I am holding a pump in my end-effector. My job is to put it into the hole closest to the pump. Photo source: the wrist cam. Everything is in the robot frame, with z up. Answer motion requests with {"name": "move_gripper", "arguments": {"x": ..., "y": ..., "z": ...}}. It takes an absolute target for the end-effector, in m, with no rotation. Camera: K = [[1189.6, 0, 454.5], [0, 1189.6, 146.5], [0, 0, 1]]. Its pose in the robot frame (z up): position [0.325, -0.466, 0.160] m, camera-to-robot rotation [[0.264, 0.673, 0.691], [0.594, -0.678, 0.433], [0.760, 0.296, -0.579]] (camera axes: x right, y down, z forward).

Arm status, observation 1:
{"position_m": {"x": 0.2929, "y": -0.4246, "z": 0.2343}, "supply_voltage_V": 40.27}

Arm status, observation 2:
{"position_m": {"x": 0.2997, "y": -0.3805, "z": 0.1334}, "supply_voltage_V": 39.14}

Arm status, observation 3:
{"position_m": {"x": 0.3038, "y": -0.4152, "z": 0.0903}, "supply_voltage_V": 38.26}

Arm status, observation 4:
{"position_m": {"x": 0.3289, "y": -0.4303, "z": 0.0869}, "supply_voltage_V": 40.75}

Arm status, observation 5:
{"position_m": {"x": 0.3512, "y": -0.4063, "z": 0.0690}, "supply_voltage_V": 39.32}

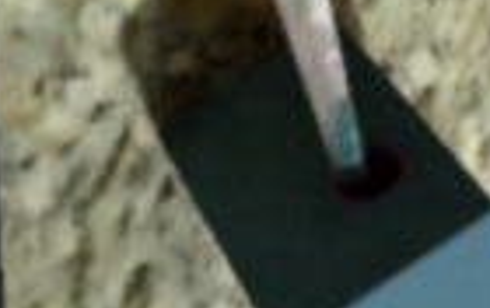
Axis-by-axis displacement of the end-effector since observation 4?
{"x": 0.0223, "y": 0.0240, "z": -0.0179}
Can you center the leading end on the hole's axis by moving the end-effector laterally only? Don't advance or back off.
{"name": "move_gripper", "arguments": {"x": 0.3511, "y": -0.4043, "z": 0.0705}}
